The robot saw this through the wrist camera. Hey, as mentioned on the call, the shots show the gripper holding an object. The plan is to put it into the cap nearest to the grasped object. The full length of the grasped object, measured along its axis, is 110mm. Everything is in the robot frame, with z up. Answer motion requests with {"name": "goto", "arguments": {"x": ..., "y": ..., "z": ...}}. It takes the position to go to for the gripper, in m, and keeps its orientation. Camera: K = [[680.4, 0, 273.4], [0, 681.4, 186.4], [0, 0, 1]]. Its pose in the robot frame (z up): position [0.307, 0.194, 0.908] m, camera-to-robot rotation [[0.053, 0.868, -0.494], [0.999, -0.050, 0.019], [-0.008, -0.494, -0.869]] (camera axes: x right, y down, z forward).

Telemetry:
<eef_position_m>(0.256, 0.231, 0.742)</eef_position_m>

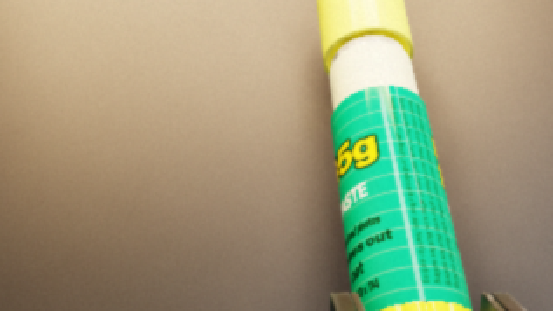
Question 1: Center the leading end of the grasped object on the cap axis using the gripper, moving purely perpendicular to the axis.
{"name": "goto", "arguments": {"x": 0.256, "y": 0.231, "z": 0.742}}
